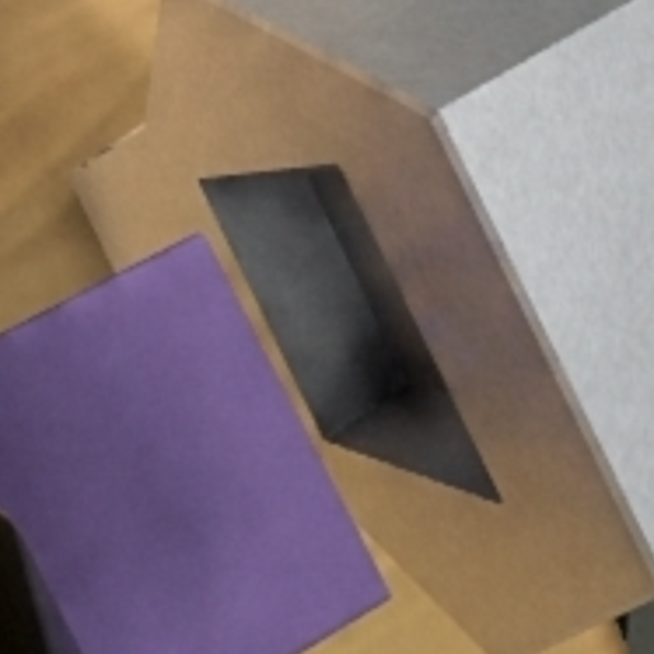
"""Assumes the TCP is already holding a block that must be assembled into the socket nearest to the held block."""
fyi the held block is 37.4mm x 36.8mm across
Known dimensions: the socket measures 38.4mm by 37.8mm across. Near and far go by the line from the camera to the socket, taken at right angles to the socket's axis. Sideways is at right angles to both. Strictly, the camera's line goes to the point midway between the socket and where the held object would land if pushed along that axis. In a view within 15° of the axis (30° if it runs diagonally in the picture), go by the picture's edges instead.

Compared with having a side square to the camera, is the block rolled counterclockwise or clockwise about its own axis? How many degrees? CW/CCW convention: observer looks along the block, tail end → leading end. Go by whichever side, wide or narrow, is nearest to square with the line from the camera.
Clockwise, 7.2°
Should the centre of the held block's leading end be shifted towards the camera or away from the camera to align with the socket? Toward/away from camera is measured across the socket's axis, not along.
Away
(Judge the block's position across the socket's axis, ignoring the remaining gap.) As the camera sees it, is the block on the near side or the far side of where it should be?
the near side
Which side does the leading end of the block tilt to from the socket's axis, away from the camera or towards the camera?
Towards
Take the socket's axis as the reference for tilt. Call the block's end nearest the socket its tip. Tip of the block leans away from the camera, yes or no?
No
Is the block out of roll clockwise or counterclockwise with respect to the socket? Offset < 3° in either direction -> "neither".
Counterclockwise
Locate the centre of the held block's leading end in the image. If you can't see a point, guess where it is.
(251, 402)
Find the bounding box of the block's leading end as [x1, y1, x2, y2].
[150, 229, 394, 600]
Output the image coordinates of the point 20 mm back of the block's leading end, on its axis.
(86, 493)
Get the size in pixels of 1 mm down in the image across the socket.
9.1
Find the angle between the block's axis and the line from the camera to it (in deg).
79.8°
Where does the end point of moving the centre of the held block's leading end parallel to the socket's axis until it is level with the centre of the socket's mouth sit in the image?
(353, 338)
